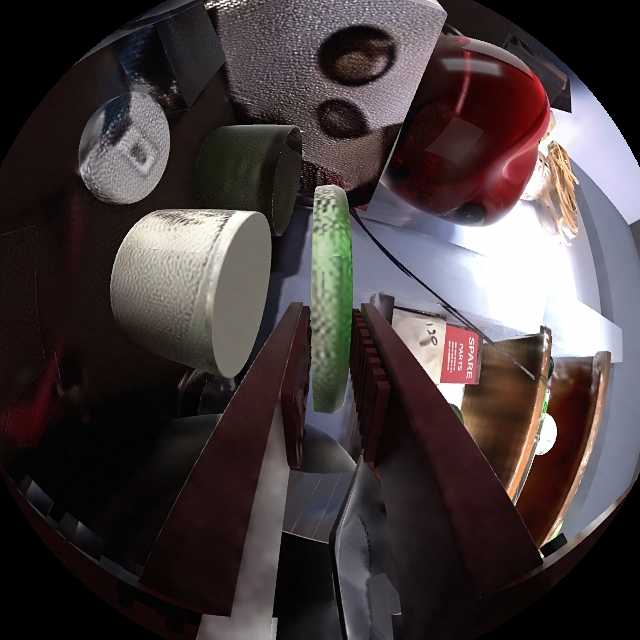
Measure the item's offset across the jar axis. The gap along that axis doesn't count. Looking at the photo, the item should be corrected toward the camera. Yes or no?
No
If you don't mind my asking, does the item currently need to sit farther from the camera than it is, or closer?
farther
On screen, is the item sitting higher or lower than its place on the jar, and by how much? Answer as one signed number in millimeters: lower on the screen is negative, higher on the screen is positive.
+6 mm
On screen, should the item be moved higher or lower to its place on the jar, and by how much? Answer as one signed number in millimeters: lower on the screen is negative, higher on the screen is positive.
-6 mm
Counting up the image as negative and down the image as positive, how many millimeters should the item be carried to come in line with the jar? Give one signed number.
+6 mm
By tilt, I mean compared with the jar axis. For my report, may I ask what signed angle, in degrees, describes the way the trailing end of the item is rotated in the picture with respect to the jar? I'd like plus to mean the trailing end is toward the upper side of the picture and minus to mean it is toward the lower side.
+10°
